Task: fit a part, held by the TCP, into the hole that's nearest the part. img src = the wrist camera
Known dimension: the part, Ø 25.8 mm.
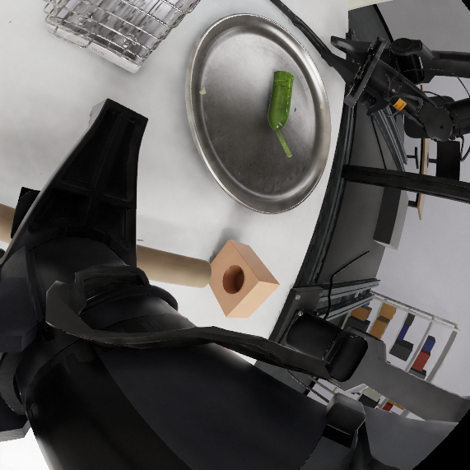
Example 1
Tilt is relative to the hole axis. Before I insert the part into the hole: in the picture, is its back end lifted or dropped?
Dropped

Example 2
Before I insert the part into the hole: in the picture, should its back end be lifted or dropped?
Lifted

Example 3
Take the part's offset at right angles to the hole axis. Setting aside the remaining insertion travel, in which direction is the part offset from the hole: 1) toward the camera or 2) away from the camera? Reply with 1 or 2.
2

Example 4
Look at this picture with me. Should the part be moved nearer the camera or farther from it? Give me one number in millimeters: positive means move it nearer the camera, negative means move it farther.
+3 mm

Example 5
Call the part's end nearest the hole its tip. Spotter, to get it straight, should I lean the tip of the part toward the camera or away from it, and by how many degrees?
Away from the camera, 5°

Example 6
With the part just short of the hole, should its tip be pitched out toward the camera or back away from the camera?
Back away from the camera
